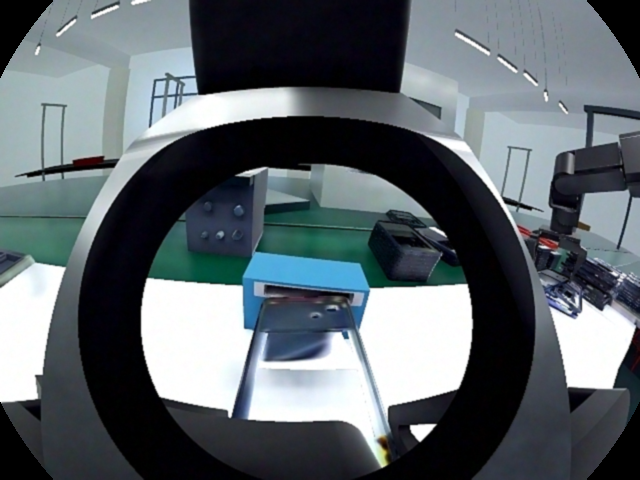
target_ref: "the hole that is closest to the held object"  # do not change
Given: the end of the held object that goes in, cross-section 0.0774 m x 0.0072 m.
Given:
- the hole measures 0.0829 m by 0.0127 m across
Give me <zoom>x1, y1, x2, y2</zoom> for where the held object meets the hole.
<zoom>170, 160, 430, 420</zoom>
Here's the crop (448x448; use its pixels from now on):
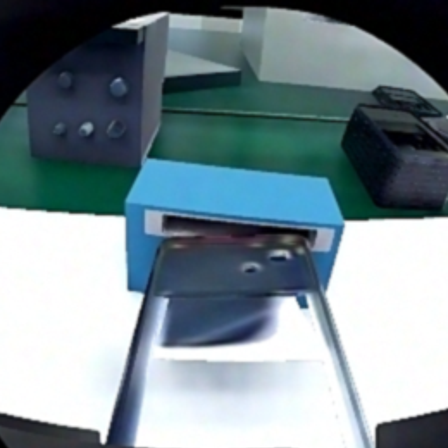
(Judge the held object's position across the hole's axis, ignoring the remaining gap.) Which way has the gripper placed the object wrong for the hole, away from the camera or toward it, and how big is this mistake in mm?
Away from the camera, 3.9 mm.
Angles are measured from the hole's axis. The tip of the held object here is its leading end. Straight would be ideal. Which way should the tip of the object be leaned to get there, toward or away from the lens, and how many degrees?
Toward the lens, 5°
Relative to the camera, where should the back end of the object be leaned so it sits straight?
Away from the camera
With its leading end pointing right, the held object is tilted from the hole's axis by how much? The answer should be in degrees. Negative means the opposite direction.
-2
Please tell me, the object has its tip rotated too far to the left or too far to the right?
Too far to the left.
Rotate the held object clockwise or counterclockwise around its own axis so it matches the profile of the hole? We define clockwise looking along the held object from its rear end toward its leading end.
Clockwise
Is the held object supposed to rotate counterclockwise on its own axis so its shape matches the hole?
No
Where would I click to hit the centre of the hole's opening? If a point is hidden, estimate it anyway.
(239, 232)
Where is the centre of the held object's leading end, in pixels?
(233, 241)
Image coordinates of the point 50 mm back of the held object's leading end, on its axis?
(234, 297)
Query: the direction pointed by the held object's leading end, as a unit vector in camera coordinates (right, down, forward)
[-0.06, -0.27, 0.96]
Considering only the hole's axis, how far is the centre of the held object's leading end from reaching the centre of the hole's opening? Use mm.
2.2 mm
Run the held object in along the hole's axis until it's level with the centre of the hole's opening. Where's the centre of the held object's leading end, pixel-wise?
(233, 238)
